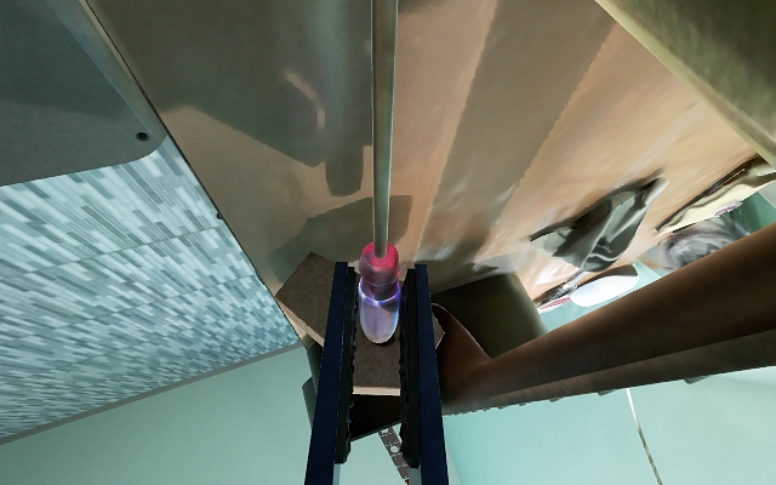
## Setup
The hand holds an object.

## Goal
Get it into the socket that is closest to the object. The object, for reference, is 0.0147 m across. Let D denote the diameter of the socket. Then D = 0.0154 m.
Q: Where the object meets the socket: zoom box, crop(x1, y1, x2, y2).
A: crop(300, 250, 440, 390)
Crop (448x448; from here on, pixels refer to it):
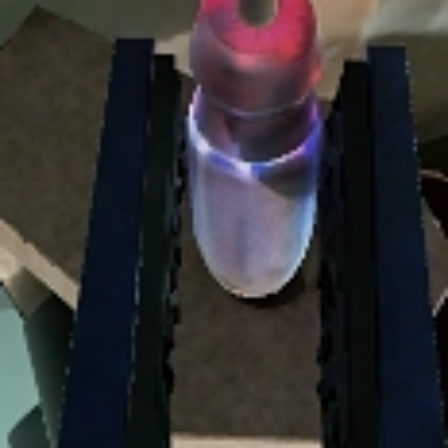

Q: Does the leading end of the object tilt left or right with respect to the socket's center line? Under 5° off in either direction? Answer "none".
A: none

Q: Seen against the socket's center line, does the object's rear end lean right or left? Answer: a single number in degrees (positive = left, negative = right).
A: 1.2

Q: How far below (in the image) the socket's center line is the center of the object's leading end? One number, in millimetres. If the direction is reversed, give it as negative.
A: 4.4

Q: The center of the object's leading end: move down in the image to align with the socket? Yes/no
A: No

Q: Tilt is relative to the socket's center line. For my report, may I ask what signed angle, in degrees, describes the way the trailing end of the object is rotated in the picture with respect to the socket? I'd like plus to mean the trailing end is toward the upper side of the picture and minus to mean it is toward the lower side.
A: +8.0°

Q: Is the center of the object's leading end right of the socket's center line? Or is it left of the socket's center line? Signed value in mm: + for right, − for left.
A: -2.4
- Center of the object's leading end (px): [252, 254]
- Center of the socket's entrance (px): [265, 255]
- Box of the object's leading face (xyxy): [205, 209, 300, 300]
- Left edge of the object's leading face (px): [205, 253]
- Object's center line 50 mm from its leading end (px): [256, 53]
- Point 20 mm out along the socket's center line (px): [271, 218]
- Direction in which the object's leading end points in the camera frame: [-0.03, 0.58, 0.81]

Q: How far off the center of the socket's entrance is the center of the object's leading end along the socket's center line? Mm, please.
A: Unclear when looking along the axis: roughly 14 to 32 mm. A look from the side would settle it.
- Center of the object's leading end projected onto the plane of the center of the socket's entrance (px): [249, 285]
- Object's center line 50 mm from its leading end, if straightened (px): [267, 120]
